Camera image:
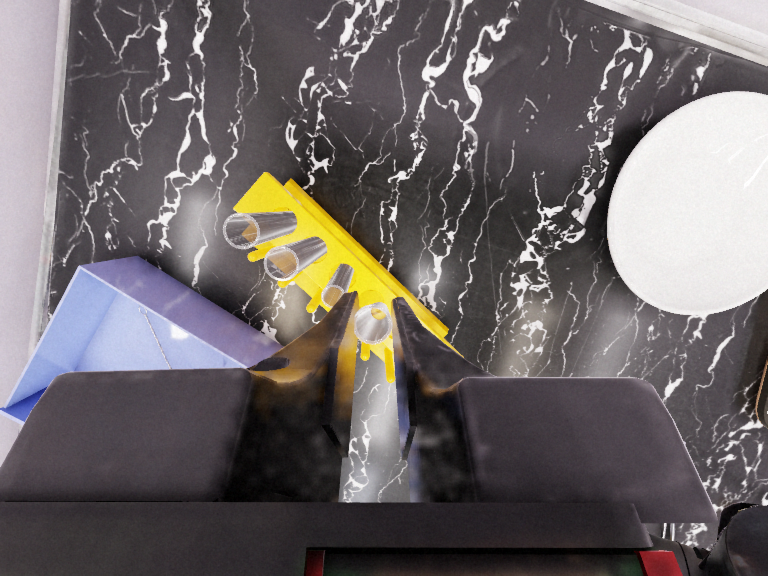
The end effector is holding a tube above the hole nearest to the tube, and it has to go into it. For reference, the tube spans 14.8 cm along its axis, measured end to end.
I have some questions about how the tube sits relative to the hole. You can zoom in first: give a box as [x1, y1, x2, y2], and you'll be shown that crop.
[320, 260, 420, 360]
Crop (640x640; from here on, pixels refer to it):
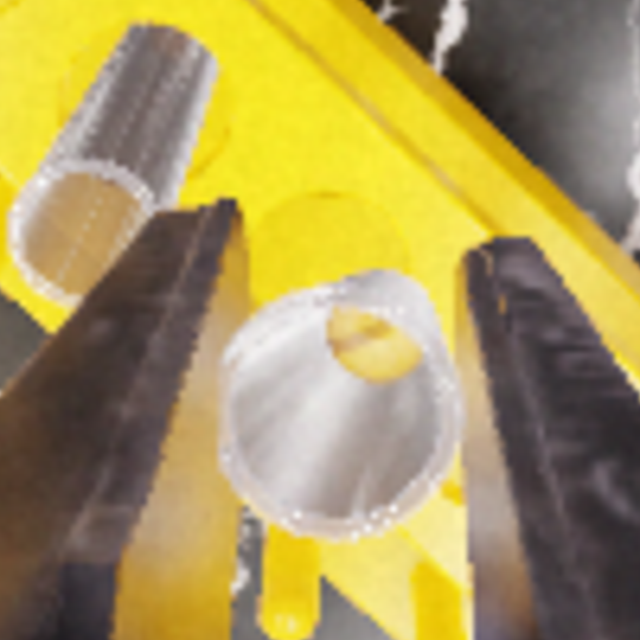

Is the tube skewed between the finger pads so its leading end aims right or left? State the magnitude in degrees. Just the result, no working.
Left, 0.1°

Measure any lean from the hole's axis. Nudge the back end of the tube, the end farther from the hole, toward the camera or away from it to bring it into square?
Away from it

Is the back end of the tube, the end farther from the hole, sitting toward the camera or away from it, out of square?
Toward the camera

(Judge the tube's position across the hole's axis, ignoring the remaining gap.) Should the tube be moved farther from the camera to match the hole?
No

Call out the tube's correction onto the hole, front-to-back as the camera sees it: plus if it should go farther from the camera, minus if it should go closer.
-5.6 mm

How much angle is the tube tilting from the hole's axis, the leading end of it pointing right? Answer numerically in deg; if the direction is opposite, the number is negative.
1.7
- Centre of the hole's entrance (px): [325, 273]
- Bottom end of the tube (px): [379, 327]
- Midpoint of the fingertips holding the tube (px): [345, 207]

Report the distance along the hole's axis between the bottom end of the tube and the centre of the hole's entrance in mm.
Can't tell exactly from nearly end-on: probably 0 to 14 mm. A look from the side would settle it.
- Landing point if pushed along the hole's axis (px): [379, 315]
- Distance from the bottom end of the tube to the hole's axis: 9.0 mm
